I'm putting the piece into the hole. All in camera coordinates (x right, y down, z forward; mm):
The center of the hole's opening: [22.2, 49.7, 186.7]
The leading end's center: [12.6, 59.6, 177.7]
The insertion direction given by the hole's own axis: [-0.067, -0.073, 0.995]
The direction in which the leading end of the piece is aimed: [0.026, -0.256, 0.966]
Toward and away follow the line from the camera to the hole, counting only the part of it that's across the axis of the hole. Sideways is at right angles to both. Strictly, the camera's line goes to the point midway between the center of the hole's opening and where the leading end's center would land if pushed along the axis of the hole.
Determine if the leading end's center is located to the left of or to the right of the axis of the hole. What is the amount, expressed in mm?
13 mm left
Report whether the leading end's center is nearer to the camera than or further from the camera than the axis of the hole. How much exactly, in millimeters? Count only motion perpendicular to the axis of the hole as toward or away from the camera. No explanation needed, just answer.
4 mm further
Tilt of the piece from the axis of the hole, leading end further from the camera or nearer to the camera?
nearer
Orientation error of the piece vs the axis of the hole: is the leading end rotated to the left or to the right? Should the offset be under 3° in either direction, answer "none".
right
